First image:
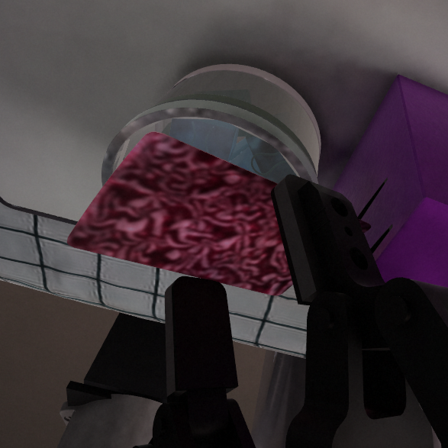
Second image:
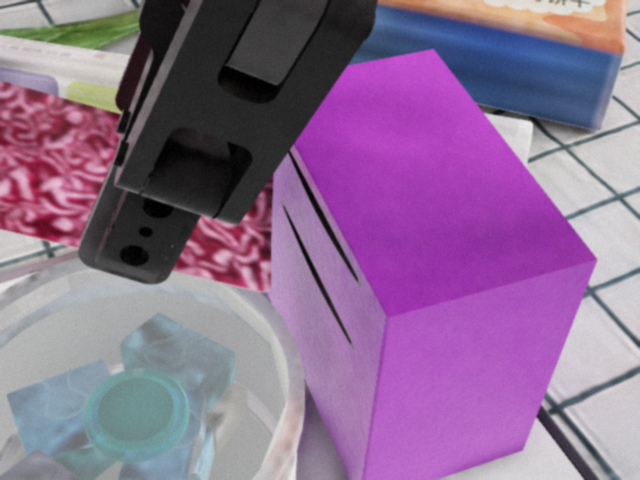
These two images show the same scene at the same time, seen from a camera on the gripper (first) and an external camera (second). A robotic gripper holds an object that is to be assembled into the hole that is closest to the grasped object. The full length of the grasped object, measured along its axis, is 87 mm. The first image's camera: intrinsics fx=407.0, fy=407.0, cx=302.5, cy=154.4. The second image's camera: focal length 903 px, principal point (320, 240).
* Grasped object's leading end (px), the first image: (322, 262)
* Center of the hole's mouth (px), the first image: (354, 273)
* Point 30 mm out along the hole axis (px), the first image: (284, 249)
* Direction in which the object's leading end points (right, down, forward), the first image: [0.74, 0.39, 0.55]
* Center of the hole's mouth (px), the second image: (318, 209)
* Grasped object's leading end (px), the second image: (272, 222)
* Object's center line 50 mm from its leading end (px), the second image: (92, 177)
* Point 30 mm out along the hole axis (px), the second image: (215, 234)
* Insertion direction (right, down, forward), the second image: [0.93, -0.23, 0.27]
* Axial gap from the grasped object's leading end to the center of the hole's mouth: 13.7 mm
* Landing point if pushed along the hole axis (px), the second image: (318, 211)
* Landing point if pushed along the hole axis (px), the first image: (354, 273)
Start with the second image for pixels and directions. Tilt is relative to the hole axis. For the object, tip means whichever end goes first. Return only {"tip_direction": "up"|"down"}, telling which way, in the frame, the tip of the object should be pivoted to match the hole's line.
{"tip_direction": "up"}
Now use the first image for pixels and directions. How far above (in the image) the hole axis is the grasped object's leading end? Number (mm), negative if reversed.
-0.1
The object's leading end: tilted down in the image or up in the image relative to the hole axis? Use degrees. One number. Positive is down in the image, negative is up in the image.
0
